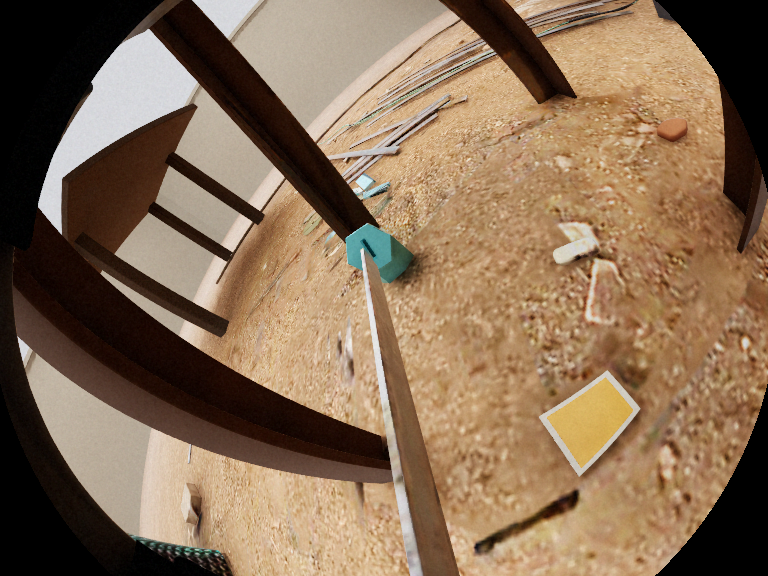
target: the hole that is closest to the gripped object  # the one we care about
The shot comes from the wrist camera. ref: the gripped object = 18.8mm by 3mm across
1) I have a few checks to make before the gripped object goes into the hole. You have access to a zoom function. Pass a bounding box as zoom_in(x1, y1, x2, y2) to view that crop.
zoom_in(340, 210, 440, 310)
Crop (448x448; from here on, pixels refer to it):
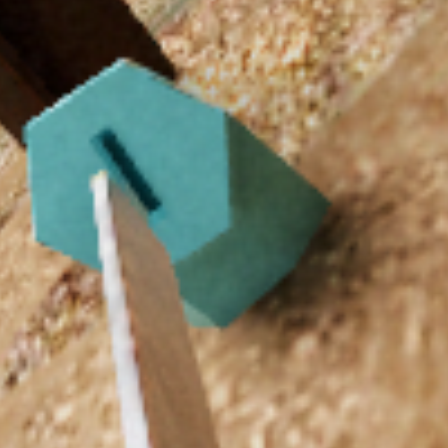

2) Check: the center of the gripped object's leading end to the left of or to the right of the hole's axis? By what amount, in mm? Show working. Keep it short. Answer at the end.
Leading end at (130, 216), hole at (129, 177)
Gap along the axis ≈ 28.4 mm
Pushed straight in, it lands at (134, 191)
Its miss has a component of 5.4 px to the right
Scale that way ≈ 5.28 px/mm
Offset = 5.4 / 5.28 = 1.0 mm
So: Right, 1.0 mm

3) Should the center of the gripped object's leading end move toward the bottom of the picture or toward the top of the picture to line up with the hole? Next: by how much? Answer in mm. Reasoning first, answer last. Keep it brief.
Leading end at (130, 216), hole at (129, 177)
Gap along the axis ≈ 28.4 mm
Pushed straight in, it lands at (134, 191)
Its miss has a component of 14.0 px toward the bottom of the picture
Scale that way ≈ 5.21 px/mm
Offset = 14.0 / 5.21 = 2.7 mm
So: Up, 2.7 mm

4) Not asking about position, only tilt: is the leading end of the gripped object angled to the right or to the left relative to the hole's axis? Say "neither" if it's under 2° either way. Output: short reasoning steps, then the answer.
Leading end at (130, 216)
50 mm back along its center line: (157, 347)
If it were straight, that would be at (120, 282)
The difference has a component of 35.6 px to the right
At about 7.8 px/mm, that's 35.6 / 7.8 = 4.6 mm
Its tail end leans asin(4.6 / 50) = 5° that way, so its leading end points to the left
So: Left

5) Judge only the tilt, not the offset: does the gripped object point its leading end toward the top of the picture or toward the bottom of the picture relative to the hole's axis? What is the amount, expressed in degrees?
Up, 10°
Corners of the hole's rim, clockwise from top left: (88, 139), (109, 125), (169, 215), (148, 229)
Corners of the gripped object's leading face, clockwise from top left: (90, 179), (105, 168), (170, 253), (155, 263)
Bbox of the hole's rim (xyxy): [88, 125, 169, 229]
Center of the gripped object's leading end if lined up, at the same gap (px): (124, 200)
